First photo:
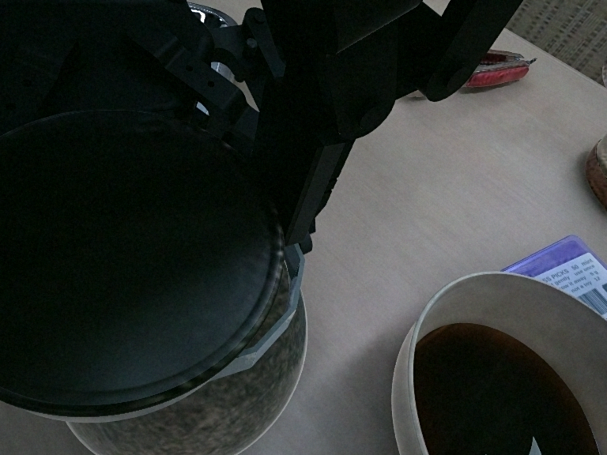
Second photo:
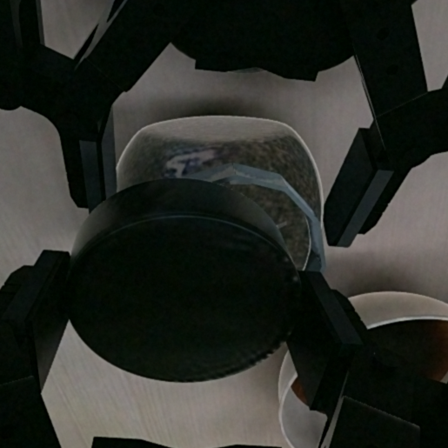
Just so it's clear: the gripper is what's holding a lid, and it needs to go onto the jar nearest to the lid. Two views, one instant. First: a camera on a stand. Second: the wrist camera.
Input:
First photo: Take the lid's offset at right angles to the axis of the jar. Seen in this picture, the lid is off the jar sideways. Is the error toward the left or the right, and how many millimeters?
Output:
Toward the left, 17.0 mm

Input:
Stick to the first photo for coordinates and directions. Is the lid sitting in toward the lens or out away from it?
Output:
in

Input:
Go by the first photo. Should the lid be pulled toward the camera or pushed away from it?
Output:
pushed

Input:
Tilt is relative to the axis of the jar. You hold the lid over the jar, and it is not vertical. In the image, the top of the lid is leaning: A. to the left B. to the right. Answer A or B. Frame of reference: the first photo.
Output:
B

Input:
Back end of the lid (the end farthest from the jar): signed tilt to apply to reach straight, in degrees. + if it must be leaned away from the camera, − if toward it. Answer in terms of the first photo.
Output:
9°

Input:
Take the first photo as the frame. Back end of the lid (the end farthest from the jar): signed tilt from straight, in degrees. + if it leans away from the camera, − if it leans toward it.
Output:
-9°
